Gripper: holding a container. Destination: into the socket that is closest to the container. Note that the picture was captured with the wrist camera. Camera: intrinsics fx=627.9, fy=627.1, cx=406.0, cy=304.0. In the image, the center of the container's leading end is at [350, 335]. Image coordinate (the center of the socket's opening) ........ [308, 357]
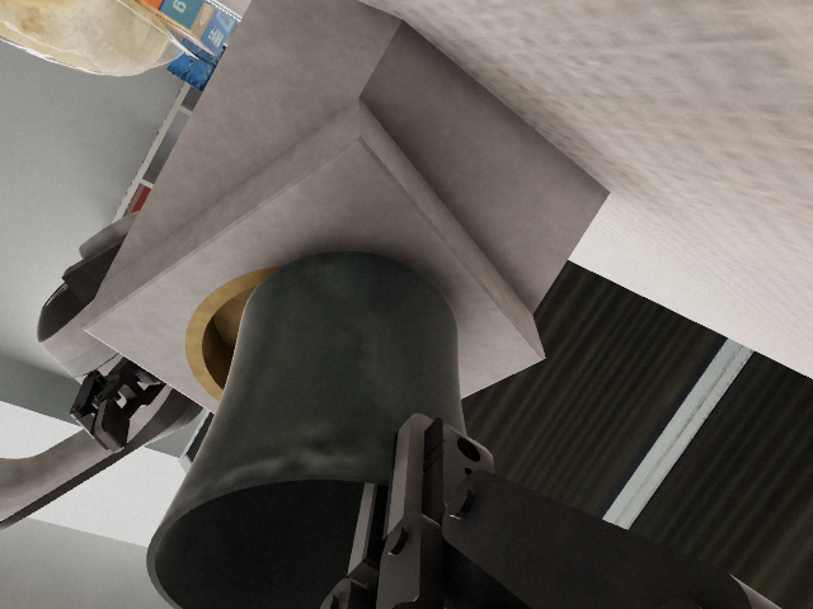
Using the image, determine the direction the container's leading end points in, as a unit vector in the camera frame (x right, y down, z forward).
[-0.03, -0.64, 0.77]
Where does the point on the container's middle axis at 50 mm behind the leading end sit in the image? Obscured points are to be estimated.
[344, 441]
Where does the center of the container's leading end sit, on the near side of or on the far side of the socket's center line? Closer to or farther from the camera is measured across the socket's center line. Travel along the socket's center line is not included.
Near side
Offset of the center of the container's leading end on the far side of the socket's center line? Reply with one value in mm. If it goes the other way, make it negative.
-17
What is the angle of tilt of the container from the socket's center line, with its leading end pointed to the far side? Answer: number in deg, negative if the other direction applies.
2
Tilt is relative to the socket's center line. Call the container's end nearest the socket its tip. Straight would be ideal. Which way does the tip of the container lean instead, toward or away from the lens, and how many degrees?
Away from the lens, 2°
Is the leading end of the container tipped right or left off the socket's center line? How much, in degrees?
Right, 2 degrees
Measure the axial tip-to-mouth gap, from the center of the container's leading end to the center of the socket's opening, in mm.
4 mm
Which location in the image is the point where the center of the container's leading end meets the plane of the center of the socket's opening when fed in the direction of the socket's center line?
[350, 328]
